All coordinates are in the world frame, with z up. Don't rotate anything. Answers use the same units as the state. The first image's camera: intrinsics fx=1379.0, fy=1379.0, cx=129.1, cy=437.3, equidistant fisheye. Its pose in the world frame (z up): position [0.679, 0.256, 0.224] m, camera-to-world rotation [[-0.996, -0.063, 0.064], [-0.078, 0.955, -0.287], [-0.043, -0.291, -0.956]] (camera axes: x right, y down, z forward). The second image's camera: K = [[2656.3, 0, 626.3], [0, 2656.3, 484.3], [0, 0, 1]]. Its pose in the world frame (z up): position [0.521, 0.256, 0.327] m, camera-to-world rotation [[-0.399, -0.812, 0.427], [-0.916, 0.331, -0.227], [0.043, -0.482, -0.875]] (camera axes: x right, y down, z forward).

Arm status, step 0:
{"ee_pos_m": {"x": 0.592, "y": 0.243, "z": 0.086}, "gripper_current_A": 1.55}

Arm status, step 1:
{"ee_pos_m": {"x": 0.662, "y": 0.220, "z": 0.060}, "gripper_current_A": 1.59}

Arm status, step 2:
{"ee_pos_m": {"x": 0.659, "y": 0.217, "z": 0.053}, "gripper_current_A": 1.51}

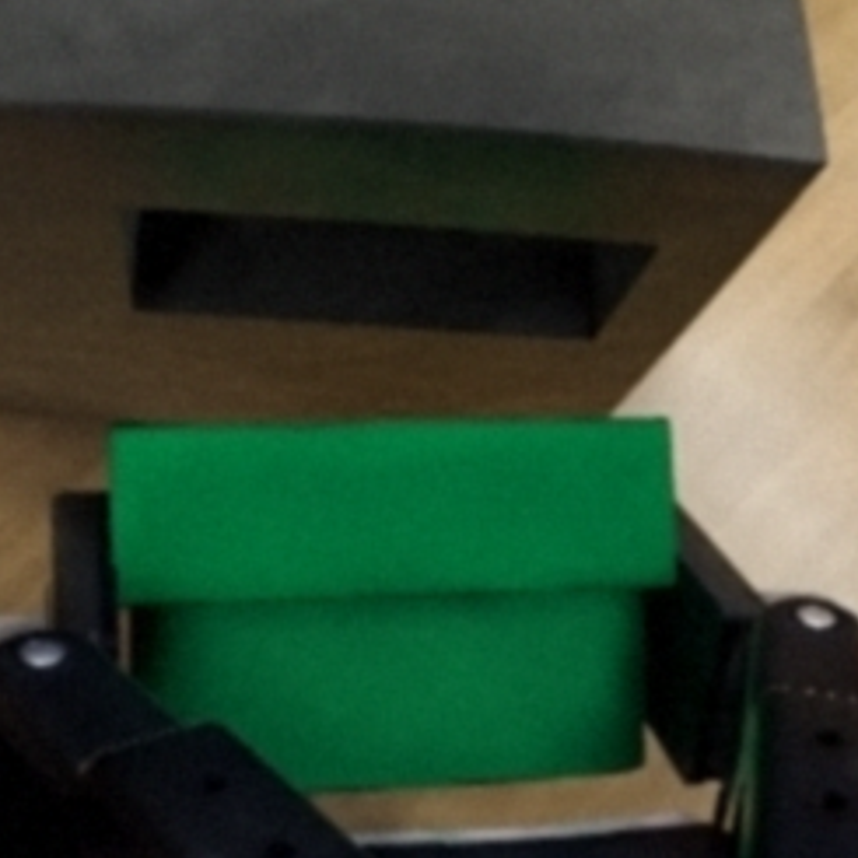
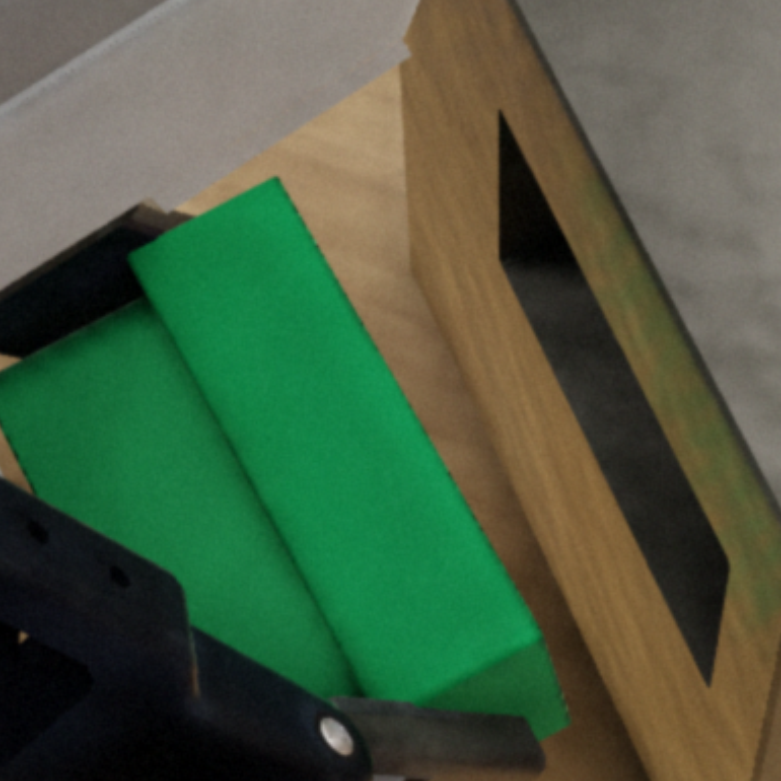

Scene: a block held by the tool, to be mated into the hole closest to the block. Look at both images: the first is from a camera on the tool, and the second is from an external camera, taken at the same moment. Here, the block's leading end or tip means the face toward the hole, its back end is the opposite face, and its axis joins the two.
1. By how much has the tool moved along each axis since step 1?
{"x": -0.003, "y": -0.003, "z": -0.007}

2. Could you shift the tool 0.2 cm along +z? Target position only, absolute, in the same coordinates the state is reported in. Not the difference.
{"x": 0.659, "y": 0.217, "z": 0.055}

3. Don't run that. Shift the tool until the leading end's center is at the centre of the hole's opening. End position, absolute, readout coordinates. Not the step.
{"x": 0.659, "y": 0.195, "z": 0.051}

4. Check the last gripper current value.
1.51 A
